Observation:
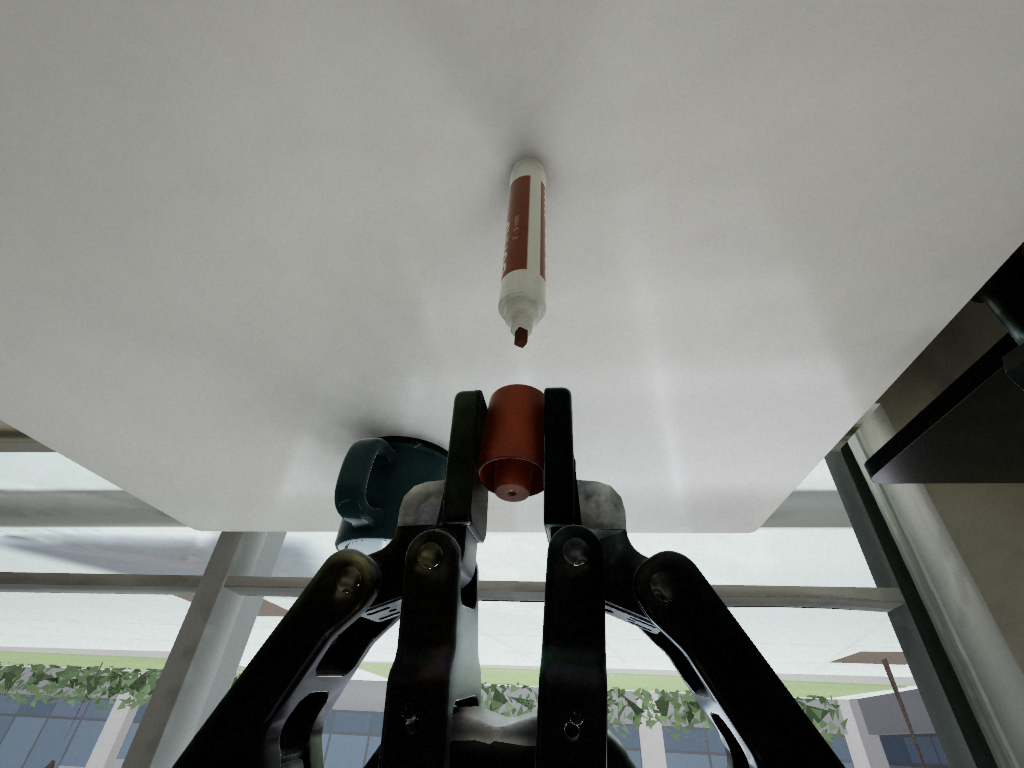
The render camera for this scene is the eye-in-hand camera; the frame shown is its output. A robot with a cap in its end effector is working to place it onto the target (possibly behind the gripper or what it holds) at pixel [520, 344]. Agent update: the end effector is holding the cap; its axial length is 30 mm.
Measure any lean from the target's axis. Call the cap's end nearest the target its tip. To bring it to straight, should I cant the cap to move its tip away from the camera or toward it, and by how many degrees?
Tip toward the camera, 7°

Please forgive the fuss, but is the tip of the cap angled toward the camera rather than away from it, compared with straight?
No

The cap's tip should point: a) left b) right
a

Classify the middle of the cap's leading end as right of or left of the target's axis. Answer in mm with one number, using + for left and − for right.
-0.4

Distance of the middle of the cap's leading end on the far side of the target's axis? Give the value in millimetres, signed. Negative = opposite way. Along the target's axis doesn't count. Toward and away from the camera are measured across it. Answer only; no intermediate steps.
-5.3

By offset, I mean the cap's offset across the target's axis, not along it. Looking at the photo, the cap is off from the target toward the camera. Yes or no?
Yes

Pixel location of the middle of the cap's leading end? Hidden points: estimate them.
[519, 404]

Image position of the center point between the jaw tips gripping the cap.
[516, 404]

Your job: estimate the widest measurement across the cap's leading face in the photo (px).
61 px

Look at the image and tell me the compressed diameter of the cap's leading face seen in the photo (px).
41 px

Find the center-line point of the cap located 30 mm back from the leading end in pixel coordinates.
[511, 492]

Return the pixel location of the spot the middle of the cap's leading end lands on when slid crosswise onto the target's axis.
[517, 414]

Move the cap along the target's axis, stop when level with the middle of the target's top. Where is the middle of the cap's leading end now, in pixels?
[522, 333]

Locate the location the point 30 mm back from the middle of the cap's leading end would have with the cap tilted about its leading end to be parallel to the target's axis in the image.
[515, 499]
